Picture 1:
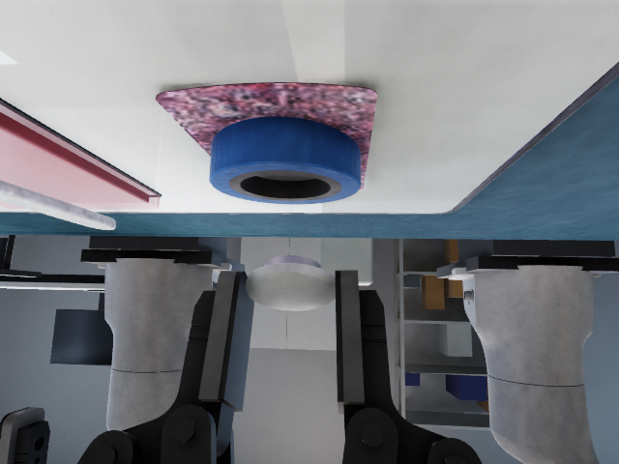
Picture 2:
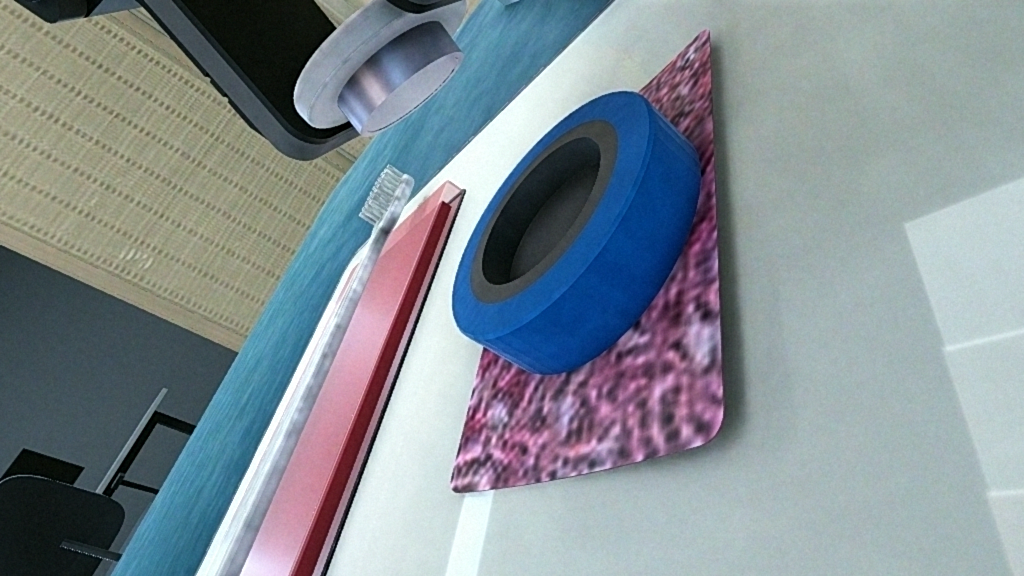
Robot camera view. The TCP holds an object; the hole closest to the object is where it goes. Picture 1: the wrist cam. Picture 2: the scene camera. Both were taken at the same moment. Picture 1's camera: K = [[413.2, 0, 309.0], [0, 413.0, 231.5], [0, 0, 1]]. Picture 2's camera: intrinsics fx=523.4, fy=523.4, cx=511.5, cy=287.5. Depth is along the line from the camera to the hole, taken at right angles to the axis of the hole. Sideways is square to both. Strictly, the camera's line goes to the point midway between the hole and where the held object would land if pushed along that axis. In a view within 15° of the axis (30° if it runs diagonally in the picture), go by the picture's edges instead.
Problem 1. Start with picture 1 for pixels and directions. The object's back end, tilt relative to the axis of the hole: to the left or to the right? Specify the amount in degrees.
left, 1°
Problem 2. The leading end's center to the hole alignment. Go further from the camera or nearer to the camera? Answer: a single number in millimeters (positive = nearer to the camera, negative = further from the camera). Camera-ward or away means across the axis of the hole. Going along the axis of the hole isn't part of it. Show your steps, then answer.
Picture 1: leading end at [292, 269], hole at [285, 187]
Picture 2: leading end at [412, 96], hole at [536, 209]
Let g be the gap along the axis, d the offset away from picture 1's camera, and s the offset to the right in picture 1
s ≈ 3.2 mm
In picture 1 it looks 26.4 mm out along the axis: 0.96 g + 0.27 d = 26.4
In picture 2 it looks -2.4 mm across the axis (down is positive): 0.75 d - 0.66 s = -2.4
Solving: g = 27.6 mm, d = -0.4 mm
Answer: -0.4
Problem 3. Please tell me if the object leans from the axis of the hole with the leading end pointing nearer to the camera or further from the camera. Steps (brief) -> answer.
If it were straight, the object would be seen about 86° from end-on
It's seen about 63° from end-on
Its back end leans 86 - 63 = 23° nearer to the camera, so its leading end points further from the camera
Answer: further
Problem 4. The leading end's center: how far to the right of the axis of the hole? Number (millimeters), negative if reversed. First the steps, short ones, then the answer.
Leading end at [292, 269], hole at [285, 187]
Gap along the axis ≈ 27.5 mm
Pushed straight in, it lands at [295, 187]
Its miss has a component of 9.5 px to the right
Scale that way ≈ 2.99 px/mm
Offset = 9.5 / 2.99 = 3.2 mm
Answer: 3.2
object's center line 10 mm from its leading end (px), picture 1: [291, 298]
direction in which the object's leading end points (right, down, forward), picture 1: [0.02, -0.84, 0.54]
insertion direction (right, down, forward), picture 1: [0.02, -0.99, 0.16]
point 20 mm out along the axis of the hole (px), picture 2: [442, 139]
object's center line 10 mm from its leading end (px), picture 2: [368, 37]
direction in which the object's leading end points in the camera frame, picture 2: [0.60, 0.78, 0.18]
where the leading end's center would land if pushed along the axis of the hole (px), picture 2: [548, 201]
